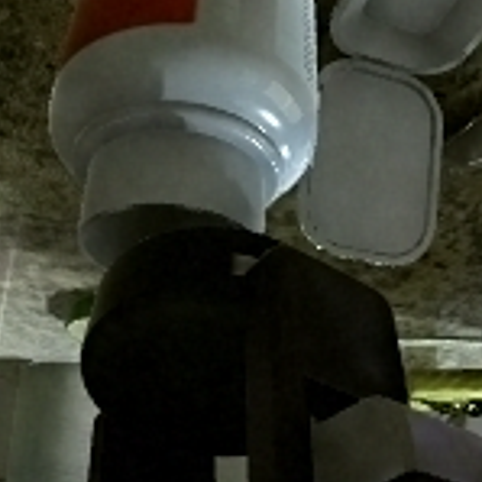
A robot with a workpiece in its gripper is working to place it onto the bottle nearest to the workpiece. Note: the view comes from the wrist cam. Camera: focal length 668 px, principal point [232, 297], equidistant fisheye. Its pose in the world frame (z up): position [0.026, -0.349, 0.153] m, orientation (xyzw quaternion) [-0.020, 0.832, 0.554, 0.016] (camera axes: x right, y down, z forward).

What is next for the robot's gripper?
Tilt the workpiece's rear end 2.1° to the right and 22.1° further from the camera, pivoting on its leading end. Shift the workpiece 9 mm to the left. Then push it straight on.
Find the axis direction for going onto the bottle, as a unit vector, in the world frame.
[0.00, 0.00, -1.00]
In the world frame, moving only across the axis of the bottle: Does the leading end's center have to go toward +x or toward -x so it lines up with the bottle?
+x
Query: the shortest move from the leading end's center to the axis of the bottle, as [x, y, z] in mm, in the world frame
[8.9, -0.5, 0.0]
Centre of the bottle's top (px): [169, 250]
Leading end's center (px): [217, 320]
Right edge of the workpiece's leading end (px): [338, 332]
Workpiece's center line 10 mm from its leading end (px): [213, 368]
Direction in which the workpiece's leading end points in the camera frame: [0.05, -0.71, 0.71]
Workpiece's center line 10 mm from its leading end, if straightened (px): [214, 380]
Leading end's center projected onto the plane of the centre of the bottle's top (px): [221, 254]
